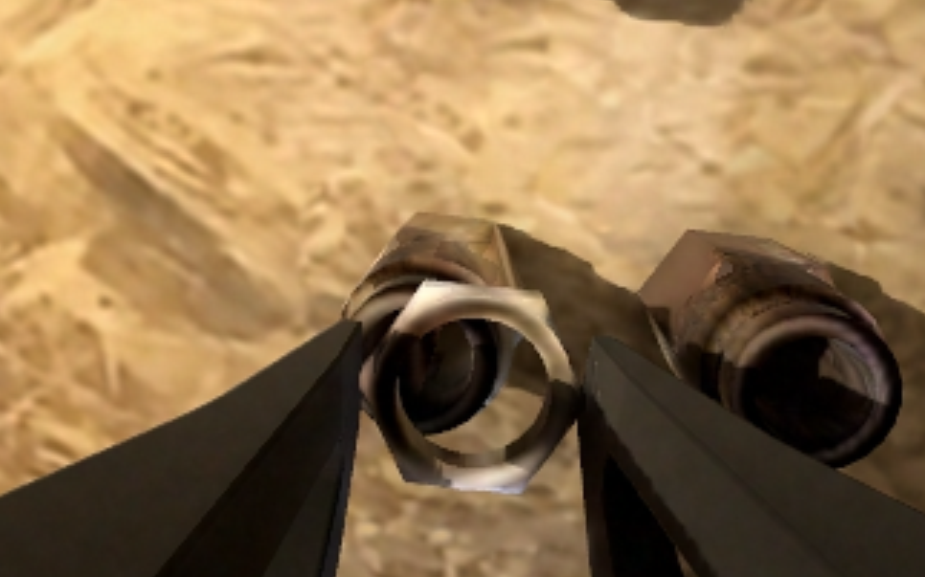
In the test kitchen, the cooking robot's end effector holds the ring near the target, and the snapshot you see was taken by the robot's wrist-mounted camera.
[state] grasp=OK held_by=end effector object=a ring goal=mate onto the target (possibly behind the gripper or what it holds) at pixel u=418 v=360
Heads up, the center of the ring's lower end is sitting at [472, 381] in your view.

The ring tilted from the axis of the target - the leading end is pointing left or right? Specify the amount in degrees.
Left, 5°
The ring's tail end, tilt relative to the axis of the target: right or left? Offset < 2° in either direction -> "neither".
Right
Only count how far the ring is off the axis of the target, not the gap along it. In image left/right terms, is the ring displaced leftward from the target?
No
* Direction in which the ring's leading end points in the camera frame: [0.00, -0.10, 0.99]
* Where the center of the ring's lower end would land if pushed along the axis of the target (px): [473, 373]
